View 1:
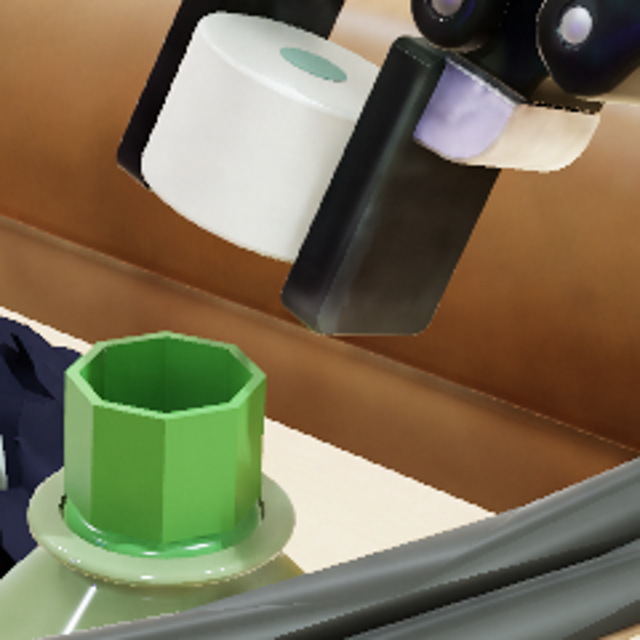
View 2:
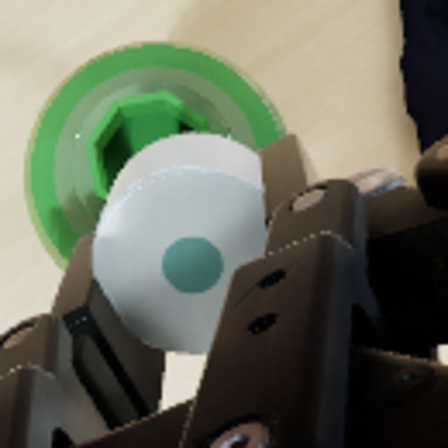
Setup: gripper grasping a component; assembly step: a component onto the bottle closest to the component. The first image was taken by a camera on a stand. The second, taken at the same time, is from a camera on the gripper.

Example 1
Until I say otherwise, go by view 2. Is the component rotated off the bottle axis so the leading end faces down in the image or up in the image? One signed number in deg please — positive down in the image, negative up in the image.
-20
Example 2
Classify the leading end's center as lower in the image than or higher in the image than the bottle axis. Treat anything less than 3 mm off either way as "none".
Lower
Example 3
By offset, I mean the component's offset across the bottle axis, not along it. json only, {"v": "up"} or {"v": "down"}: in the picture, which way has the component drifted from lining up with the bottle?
{"v": "down"}
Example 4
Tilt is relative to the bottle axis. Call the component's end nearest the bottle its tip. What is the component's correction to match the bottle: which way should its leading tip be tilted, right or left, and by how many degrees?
Left, 3 degrees
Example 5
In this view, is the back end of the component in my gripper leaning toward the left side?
Yes
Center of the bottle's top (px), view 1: [166, 374]
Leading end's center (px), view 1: [249, 209]
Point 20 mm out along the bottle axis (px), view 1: [170, 225]
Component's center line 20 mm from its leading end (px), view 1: [311, 68]
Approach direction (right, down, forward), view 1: [-0.04, 0.94, 0.34]
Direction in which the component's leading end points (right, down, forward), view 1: [-0.39, 0.88, 0.28]
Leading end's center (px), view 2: [197, 219]
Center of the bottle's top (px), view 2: [151, 156]
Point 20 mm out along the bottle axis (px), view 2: [147, 146]
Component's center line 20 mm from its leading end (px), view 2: [192, 263]
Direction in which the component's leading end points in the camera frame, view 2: [0.05, -0.33, 0.94]
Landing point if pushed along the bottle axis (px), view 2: [195, 221]
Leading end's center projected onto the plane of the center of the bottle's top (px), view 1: [244, 340]
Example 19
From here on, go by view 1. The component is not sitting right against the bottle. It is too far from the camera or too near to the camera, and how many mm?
Too far from the camera, by 10.5 mm.
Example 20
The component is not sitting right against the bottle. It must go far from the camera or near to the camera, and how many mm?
Near to the camera, by 10.5 mm.
